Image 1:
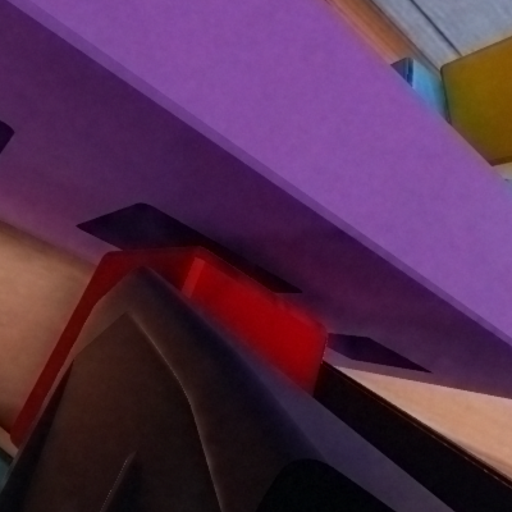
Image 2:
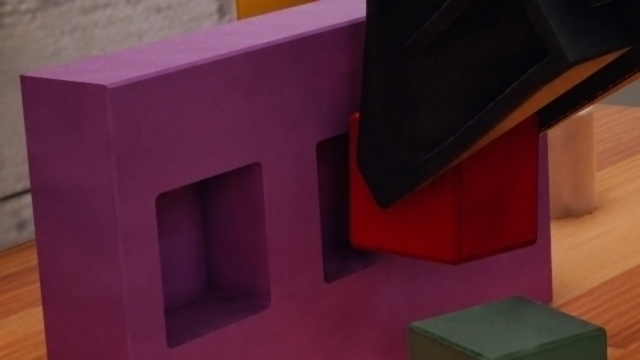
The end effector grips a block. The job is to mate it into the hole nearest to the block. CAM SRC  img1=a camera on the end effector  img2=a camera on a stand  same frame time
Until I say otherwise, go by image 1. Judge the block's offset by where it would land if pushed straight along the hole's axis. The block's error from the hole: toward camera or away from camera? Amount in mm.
Toward camera, 1.9 mm.

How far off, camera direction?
1.9 mm too close to the camera.

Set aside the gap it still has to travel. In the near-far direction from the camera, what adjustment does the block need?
Move it farther from the camera.

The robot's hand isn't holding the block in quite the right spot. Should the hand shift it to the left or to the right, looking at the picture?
It should shift it to the left.
